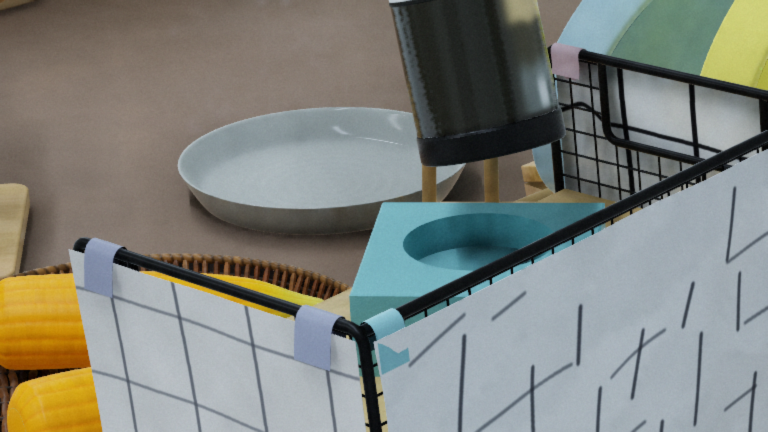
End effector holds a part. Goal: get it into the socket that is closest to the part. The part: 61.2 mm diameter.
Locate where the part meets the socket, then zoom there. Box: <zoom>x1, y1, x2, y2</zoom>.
<zoom>360, 0, 720, 360</zoom>
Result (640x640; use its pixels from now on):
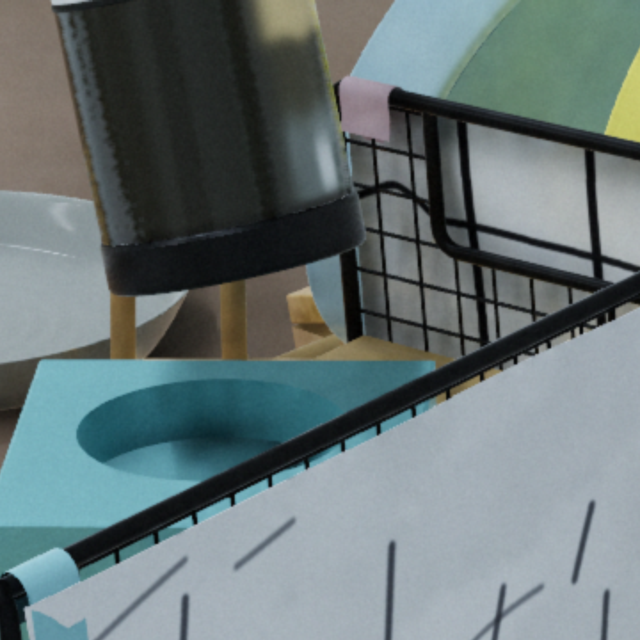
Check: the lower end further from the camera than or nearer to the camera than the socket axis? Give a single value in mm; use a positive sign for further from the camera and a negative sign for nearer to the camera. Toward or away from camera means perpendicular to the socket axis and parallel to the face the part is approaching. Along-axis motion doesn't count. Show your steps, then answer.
Lower end at (238, 267), socket at (212, 428)
Gap along the axis ≈ 38.2 mm
Pushed straight in, it lands at (243, 419)
Its miss has a component of 7.6 px further from the camera
Scale that way ≈ 1.58 px/mm
Offset = 7.6 / 1.58 = 4.8 mm
So: 4.8
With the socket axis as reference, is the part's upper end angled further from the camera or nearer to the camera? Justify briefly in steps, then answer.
If it were straight, the part would be seen about 70° from end-on
It's seen about 84° from end-on
Its upper end leans 84 - 70 = 14° further from the camera, so its lower end points nearer to the camera
So: Further
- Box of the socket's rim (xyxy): [76, 379, 348, 481]
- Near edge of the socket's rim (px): (213, 480)
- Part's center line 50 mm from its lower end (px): (194, 56)
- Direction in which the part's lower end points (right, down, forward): [0.21, 0.97, 0.11]
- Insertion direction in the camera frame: [0.05, 0.93, 0.36]
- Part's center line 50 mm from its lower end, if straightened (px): (231, 62)
